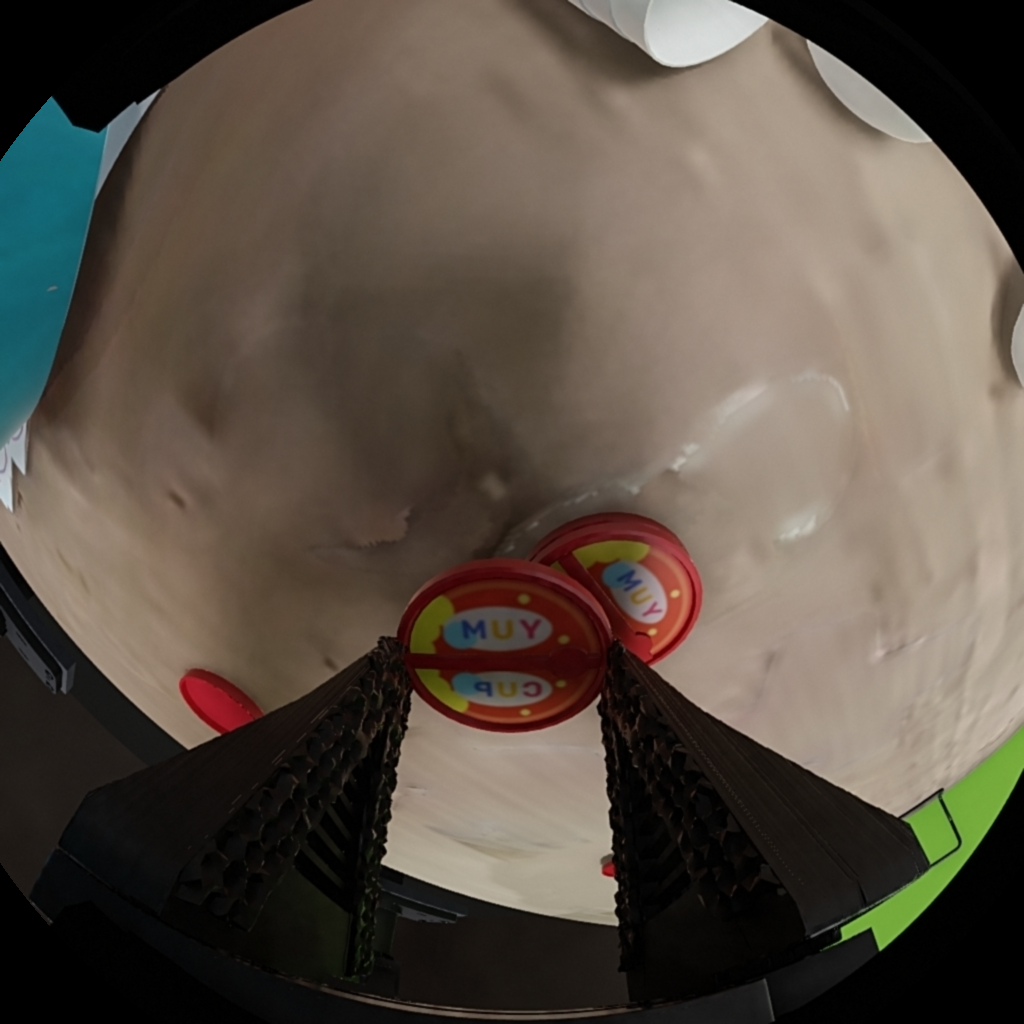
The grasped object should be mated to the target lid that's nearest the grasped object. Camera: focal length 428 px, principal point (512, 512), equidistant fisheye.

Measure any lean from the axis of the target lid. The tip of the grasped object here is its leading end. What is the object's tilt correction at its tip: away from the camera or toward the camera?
The tip needs 5° toward the camera.
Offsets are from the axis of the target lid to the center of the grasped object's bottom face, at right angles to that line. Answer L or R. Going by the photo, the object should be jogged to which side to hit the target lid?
R
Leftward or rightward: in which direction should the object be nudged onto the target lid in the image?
Rightward
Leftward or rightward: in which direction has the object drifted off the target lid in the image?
Leftward
